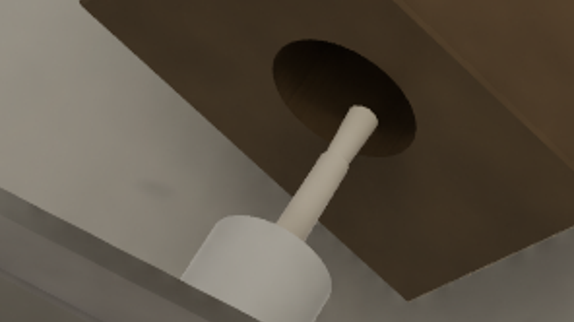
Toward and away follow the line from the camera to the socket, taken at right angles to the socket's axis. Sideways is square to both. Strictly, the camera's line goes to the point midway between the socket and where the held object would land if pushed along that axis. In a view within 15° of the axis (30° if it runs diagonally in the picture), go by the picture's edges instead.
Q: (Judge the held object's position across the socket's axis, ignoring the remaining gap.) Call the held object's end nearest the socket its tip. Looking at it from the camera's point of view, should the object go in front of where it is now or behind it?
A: behind
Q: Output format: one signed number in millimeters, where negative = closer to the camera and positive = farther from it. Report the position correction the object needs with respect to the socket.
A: 3.9
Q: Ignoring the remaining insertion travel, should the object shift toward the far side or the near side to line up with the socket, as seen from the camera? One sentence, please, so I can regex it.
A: It should shift toward the far side.
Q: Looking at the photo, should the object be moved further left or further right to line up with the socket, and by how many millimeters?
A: Further left, 3.1 mm
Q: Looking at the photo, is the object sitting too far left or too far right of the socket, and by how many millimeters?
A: Too far right, 3.1 mm
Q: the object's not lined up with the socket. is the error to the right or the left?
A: to the right
